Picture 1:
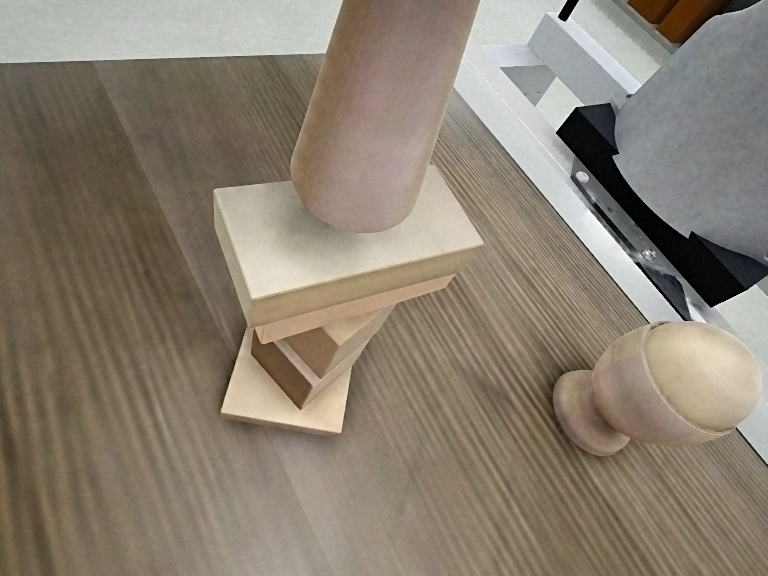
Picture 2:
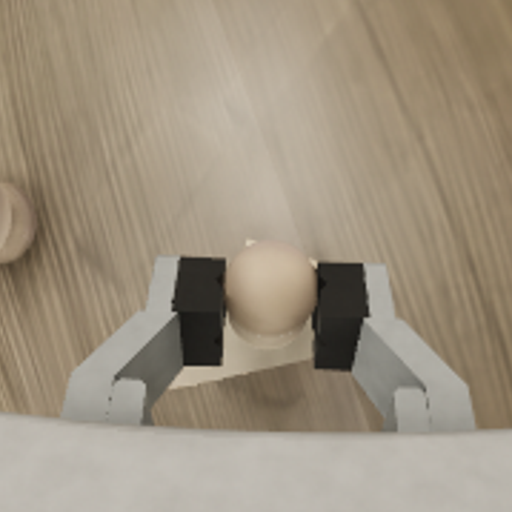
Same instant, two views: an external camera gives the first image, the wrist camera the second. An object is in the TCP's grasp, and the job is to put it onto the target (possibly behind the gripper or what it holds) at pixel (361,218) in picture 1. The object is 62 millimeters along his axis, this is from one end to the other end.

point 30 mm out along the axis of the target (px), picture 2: [235, 339]
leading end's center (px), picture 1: [356, 179]

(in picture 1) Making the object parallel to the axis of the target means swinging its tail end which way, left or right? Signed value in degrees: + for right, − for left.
4.5

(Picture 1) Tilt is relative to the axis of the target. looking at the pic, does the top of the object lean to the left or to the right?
left
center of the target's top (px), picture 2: [247, 328]
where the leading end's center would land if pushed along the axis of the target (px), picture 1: [333, 244]
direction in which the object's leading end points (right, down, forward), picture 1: [-0.18, 0.37, 0.91]
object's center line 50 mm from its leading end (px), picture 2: [284, 293]

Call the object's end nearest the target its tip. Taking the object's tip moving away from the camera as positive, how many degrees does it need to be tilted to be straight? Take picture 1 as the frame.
-10.9°

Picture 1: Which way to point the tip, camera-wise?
Toward the camera.
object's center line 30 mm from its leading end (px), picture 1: [387, 23]
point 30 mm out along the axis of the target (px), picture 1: [404, 112]
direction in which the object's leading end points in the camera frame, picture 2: [-0.09, 0.22, 0.97]

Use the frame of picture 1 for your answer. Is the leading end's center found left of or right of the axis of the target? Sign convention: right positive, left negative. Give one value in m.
-0.0038
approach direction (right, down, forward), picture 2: [0.06, 0.08, 0.99]
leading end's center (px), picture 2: [267, 308]
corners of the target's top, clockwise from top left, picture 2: [148, 305], [328, 264], [348, 350], [168, 389]
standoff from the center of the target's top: 0.0205 m
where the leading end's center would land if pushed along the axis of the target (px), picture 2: [272, 304]

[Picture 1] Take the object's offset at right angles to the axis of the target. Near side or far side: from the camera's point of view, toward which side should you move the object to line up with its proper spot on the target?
Far side

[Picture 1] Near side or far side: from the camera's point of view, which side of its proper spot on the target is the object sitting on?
Near side

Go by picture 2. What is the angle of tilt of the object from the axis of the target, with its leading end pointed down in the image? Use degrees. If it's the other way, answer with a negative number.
7.8

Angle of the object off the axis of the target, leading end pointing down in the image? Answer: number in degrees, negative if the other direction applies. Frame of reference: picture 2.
7.8
